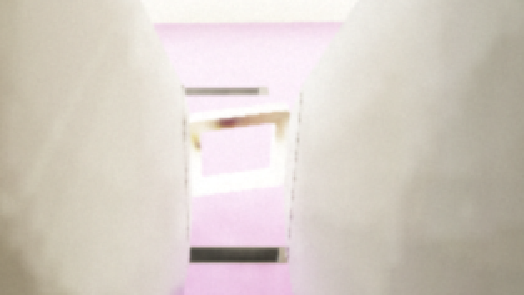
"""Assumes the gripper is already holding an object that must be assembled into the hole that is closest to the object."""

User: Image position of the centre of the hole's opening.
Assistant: [223, 254]

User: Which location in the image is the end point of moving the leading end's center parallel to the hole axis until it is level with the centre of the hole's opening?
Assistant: [235, 230]

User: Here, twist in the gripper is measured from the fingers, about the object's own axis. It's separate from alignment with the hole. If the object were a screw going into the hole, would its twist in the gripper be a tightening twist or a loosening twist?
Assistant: It would be a loosening twist of 13 degrees.

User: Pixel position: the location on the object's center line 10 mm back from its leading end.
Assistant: [238, 131]

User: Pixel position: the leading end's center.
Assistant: [236, 186]

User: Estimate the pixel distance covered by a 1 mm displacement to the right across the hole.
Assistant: 7.3

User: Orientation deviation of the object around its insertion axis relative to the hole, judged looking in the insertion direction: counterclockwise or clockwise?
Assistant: counterclockwise

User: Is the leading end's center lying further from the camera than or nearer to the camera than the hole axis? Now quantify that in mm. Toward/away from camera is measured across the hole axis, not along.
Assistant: further, 5.6 mm

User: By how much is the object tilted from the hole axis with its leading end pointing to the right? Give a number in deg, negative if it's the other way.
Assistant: -1

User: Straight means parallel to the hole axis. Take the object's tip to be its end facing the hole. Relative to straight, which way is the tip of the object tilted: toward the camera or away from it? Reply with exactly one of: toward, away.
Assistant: away
